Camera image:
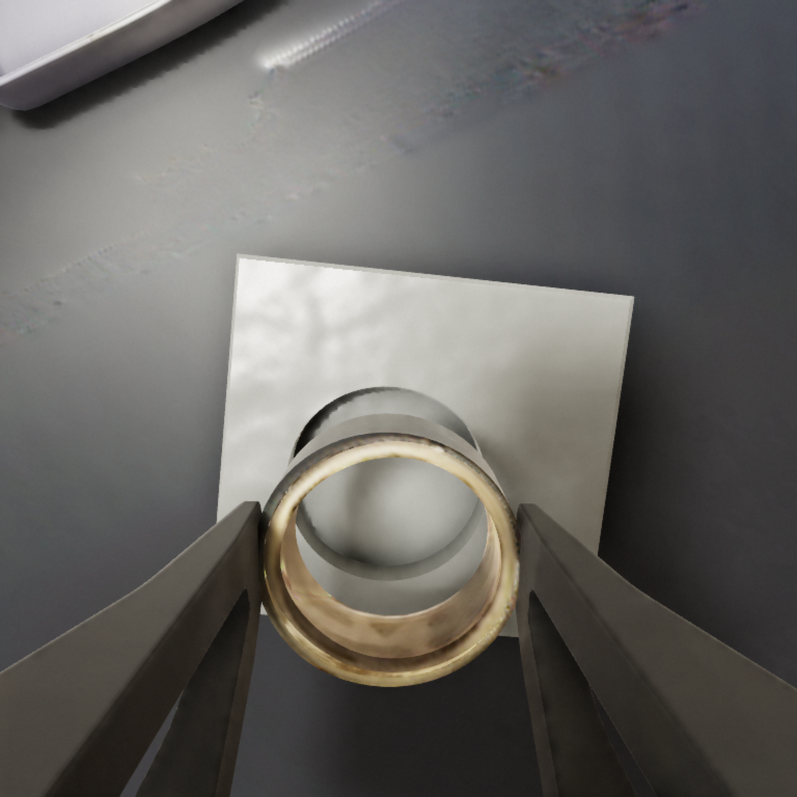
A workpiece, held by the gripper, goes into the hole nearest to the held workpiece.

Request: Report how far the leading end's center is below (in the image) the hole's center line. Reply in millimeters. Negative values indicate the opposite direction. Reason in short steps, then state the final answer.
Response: Leading end at [390, 528], hole at [387, 485]
Gap along the axis ≈ 31.0 mm
Pushed straight in, it lands at [388, 488]
Its miss has a component of 2.9 px down in the image
Scale that way ≈ 4.14 px/mm
Offset = 2.9 / 4.14 = 0.7 mm
Answer: 0.7
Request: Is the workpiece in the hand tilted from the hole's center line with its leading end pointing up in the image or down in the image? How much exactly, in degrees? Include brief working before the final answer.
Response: Leading end at [390, 528]
10 mm back along its center line: [390, 548]
If it were straight, that would be at [390, 546]
The difference has a component of 2.5 px down in the image
At about 5.48 px/mm, that's 2.5 / 5.48 = 0.5 mm
Its rear end leans asin(0.5 / 10) = 3° that way, so its leading end points up in the image
Answer: up, 3°
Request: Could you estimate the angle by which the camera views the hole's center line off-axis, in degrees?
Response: 14°
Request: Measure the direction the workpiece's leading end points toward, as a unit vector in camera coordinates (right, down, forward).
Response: [-0.01, -0.16, 0.99]
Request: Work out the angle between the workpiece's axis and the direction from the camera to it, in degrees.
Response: 20°
